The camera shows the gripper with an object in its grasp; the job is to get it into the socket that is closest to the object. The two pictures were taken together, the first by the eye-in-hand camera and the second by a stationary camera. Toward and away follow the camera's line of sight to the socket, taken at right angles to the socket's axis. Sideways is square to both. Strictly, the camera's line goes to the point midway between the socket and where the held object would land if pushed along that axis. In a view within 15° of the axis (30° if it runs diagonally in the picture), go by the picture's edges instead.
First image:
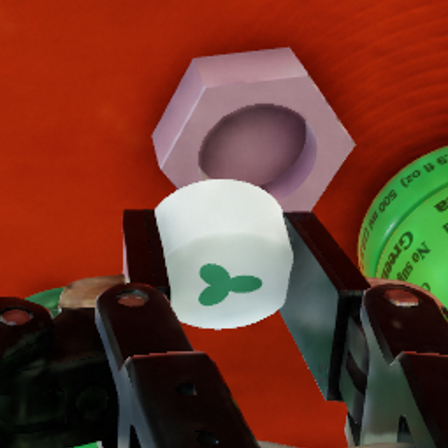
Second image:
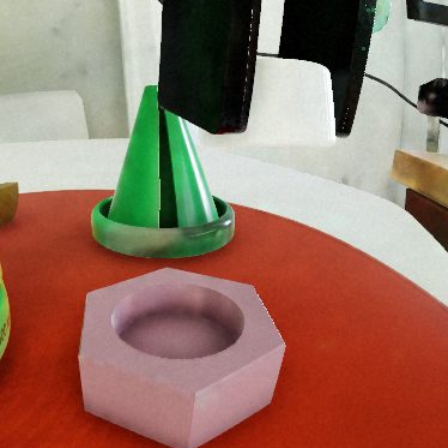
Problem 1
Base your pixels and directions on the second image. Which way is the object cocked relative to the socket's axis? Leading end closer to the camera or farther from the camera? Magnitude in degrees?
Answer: closer, 8.2°
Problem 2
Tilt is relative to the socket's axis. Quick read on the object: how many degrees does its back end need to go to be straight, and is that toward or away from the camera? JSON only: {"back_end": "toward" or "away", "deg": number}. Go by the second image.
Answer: {"back_end": "toward", "deg": 8.2}
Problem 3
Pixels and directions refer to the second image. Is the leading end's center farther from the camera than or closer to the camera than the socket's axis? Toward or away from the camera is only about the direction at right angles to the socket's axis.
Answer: farther
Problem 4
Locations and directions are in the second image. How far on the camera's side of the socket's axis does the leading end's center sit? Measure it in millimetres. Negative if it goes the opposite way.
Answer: -8.3
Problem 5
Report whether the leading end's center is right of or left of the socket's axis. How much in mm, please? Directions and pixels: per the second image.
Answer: right, 18.1 mm
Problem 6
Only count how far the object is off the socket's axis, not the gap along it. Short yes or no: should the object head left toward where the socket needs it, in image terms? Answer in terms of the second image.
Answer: Yes
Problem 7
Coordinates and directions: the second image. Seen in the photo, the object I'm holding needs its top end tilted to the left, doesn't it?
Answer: No
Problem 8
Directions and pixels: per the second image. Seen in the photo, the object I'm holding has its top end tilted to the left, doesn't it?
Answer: Yes
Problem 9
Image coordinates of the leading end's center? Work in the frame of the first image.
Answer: [214, 228]
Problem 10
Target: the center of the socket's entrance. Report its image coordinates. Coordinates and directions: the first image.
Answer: [257, 157]
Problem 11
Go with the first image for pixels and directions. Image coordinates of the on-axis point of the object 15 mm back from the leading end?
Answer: [224, 280]
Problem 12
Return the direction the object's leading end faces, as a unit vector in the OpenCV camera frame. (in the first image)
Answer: [0.01, -0.60, 0.80]
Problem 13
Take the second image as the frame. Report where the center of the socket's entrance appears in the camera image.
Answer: [178, 316]
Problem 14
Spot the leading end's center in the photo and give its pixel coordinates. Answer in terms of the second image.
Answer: [266, 145]
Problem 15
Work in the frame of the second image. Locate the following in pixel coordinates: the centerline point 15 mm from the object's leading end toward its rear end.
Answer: [261, 76]
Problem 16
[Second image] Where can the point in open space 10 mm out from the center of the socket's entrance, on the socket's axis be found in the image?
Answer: [179, 279]
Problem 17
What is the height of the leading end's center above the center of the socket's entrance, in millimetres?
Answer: 39.5 mm
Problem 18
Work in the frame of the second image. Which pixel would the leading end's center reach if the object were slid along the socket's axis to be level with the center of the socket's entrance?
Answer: [252, 304]
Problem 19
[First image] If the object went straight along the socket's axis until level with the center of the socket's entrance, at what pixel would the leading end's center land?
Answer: [187, 142]
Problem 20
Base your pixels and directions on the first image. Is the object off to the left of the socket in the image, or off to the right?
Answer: It's off to the left.
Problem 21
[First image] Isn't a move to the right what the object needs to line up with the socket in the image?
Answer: Yes
